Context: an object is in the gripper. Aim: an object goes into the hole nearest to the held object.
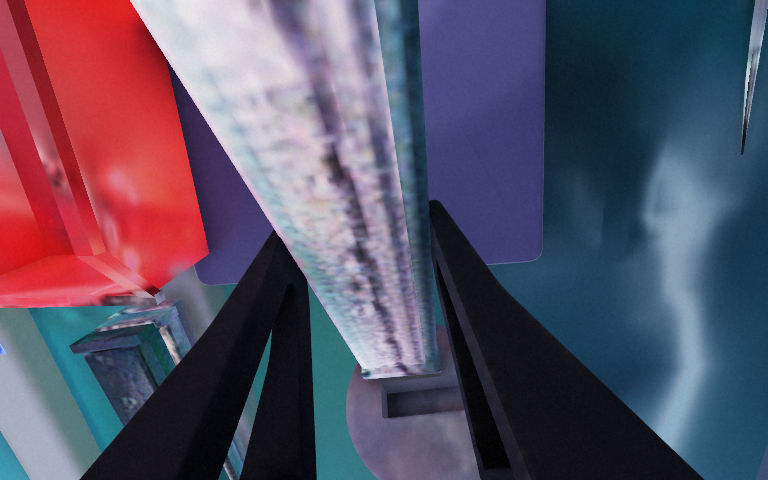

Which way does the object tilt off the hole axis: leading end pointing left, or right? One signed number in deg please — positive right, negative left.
-0.9

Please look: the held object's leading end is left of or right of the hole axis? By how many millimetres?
5 mm left

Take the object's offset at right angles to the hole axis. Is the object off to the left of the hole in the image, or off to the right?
It's off to the left.

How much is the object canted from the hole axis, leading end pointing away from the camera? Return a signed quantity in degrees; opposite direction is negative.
3.4

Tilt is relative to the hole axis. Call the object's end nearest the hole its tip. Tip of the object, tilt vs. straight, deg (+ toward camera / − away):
-3.4°
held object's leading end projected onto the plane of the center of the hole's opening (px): x=403, y=367
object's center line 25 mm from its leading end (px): x=395, y=344

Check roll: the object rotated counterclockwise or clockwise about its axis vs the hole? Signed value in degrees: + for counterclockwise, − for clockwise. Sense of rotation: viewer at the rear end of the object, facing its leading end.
-1.2
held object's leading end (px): x=401, y=362
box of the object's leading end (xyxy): [363, 345, 441, 380]

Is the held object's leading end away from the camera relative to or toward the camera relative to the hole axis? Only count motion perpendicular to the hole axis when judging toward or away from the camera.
away

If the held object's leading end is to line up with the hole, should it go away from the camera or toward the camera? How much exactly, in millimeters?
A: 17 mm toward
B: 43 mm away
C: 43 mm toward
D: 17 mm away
A
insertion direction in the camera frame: [0.18, 0.67, 0.72]
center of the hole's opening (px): x=422, y=395
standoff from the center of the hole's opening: 7 mm
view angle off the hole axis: 16.5°
